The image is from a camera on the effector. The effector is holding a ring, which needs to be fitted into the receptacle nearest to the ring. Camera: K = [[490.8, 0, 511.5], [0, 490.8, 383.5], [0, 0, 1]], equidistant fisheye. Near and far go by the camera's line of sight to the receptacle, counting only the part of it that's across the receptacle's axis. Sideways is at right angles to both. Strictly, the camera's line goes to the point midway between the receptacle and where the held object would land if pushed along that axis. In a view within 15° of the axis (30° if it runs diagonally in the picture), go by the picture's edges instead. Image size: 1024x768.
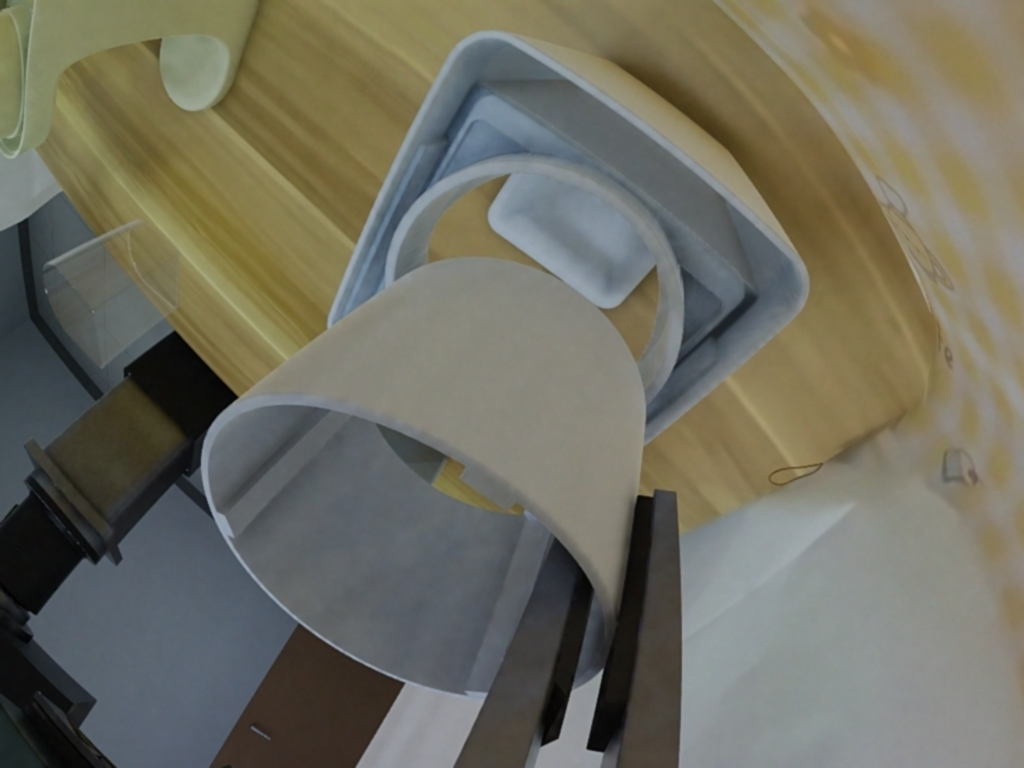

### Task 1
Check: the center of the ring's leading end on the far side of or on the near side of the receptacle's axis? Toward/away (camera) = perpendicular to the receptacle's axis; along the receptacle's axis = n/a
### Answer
far side
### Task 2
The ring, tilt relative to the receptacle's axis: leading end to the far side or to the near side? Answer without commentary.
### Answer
far side
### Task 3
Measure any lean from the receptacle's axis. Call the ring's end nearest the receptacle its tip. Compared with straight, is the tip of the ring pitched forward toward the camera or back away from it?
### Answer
The tip is pitched back away from the camera.
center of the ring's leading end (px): [489, 407]
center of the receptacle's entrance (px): [527, 312]
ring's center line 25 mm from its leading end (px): [454, 465]
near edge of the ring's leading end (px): [565, 283]
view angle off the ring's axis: 38°
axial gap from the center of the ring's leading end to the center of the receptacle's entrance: 15 mm
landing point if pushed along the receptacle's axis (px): [506, 376]
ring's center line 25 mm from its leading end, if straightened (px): [452, 471]
